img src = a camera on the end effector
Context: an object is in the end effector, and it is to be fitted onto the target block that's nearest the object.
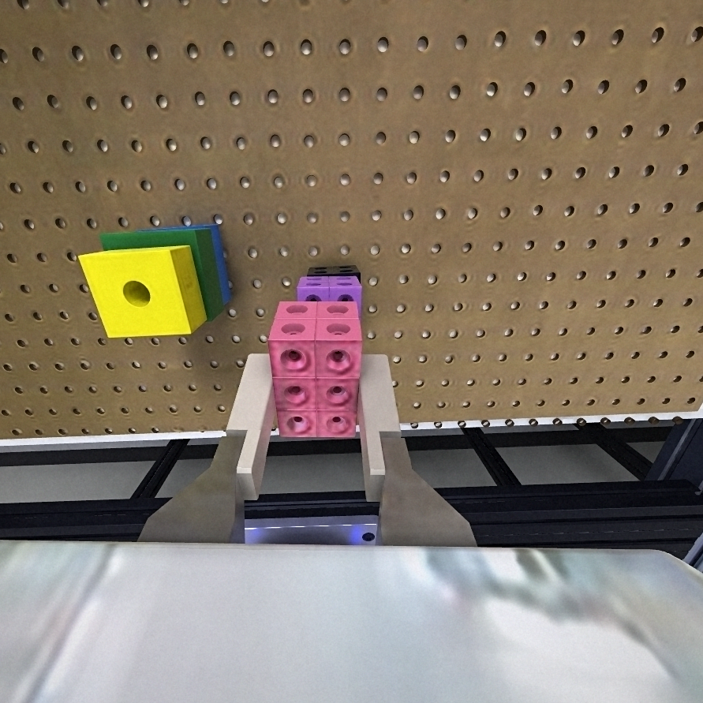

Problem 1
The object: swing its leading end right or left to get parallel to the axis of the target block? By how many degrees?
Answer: Left, 1 deg

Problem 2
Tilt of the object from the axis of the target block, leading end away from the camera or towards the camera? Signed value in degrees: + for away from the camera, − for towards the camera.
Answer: -10

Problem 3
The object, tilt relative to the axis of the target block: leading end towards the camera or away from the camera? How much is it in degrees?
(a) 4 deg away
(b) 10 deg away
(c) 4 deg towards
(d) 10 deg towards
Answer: d

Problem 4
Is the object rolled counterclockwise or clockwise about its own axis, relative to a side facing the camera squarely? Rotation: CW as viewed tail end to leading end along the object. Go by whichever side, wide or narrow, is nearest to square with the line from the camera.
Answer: Counterclockwise

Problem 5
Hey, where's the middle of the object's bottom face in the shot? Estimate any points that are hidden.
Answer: [318, 349]

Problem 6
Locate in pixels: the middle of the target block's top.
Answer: [329, 332]

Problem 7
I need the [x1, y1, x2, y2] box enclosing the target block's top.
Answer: [295, 286, 362, 373]

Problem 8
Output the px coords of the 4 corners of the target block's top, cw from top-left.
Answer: [295, 286], [362, 286], [359, 372], [300, 373]

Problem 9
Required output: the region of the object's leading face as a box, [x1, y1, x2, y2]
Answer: [279, 301, 356, 390]

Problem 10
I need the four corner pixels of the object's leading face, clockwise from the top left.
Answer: [279, 301], [356, 301], [351, 390], [287, 389]

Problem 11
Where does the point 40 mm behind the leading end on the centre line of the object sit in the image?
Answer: [316, 394]

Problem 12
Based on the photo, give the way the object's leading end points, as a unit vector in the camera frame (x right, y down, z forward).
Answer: [0.02, -0.59, 0.81]

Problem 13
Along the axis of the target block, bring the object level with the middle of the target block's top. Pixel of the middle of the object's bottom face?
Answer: [319, 332]
